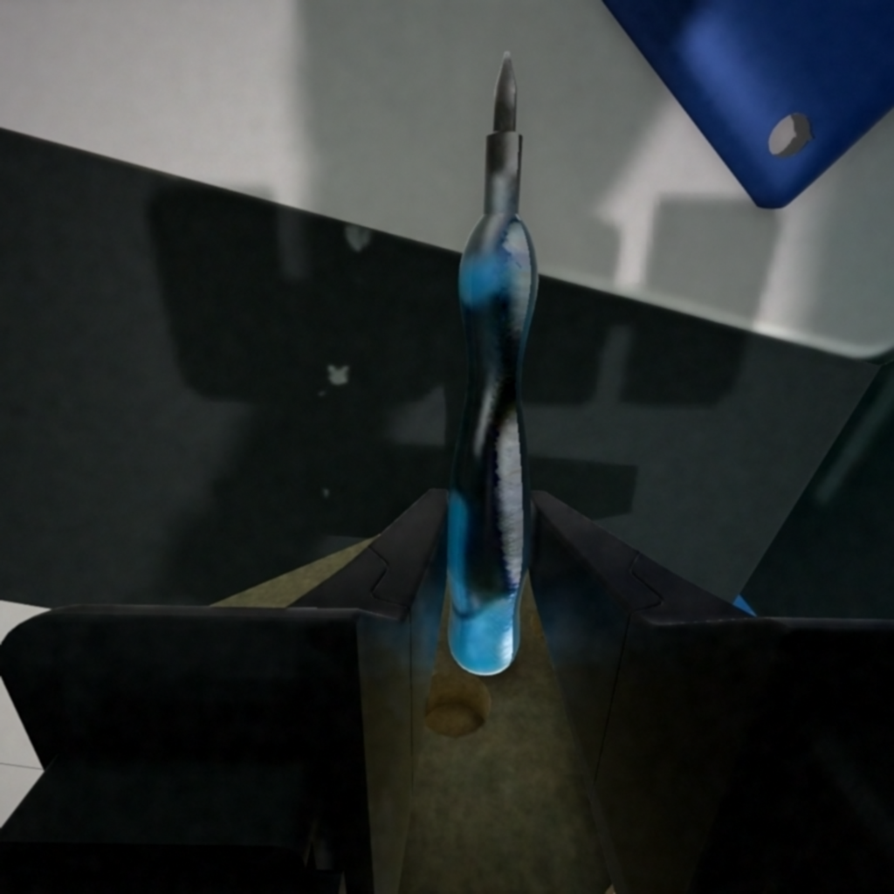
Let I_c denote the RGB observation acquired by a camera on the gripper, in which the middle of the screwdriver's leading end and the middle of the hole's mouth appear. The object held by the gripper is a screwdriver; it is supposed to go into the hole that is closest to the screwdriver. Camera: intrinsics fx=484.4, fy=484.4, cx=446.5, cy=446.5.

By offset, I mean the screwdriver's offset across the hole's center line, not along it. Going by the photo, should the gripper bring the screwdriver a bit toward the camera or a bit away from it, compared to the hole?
A bit toward the camera, 7 mm.

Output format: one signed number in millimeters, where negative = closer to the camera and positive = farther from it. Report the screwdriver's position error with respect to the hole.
7

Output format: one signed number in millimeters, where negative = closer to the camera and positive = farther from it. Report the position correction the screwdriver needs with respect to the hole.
-7

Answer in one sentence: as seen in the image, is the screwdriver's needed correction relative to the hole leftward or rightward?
Its needed correction is leftward.

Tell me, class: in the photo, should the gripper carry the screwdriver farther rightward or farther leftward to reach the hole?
It should carry it farther leftward.

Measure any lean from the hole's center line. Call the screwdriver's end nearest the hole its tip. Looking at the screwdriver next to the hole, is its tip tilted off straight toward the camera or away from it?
Its tip is tilted off toward the camera.

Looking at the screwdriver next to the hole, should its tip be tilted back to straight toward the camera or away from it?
Its tip should be tilted back away from the camera.
